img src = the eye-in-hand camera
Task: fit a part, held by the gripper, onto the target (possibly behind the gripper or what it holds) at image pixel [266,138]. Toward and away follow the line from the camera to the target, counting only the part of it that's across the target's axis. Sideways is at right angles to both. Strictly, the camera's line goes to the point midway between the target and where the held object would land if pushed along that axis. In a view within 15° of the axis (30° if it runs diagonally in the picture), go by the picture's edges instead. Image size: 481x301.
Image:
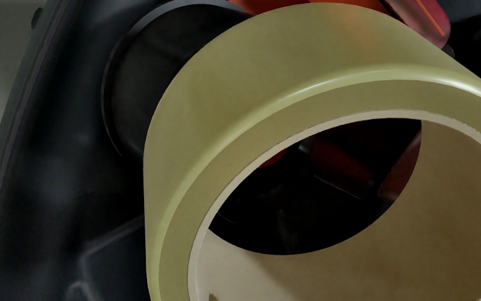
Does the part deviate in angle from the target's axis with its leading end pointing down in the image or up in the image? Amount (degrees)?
up, 19 degrees
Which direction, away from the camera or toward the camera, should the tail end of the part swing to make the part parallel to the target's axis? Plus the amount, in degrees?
away, 11 degrees
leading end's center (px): [303, 159]
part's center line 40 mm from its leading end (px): [346, 240]
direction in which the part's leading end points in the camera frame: [-0.17, -0.50, 0.85]
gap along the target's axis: 22.8 mm
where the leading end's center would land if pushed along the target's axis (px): [265, 137]
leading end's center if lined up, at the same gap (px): [305, 159]
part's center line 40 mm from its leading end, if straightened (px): [396, 210]
